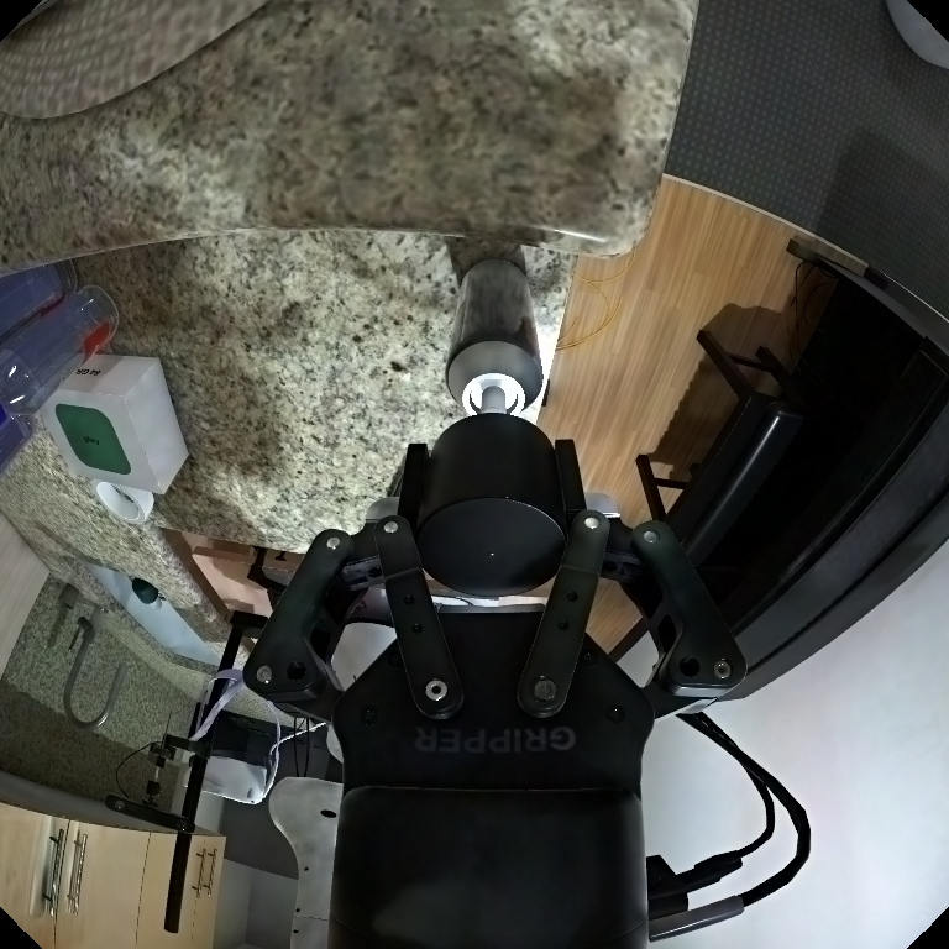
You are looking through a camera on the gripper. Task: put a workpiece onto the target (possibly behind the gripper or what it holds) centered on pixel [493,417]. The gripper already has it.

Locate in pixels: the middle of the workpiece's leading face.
(493, 466)
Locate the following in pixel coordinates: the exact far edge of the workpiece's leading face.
(492, 511)
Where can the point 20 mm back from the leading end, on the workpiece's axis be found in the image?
(492, 499)
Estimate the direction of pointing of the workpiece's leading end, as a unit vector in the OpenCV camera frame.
[0.05, -0.63, 0.77]
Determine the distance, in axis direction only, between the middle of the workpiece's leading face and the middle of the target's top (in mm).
32.2
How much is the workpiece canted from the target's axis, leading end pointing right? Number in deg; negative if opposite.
0
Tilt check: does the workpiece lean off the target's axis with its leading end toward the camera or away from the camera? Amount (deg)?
6 deg away
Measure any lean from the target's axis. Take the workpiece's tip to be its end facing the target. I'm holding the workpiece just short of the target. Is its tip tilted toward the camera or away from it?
Away from the camera.
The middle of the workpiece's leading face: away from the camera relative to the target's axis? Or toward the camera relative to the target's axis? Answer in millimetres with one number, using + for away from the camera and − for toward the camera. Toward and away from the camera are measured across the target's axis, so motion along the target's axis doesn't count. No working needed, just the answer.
0.5
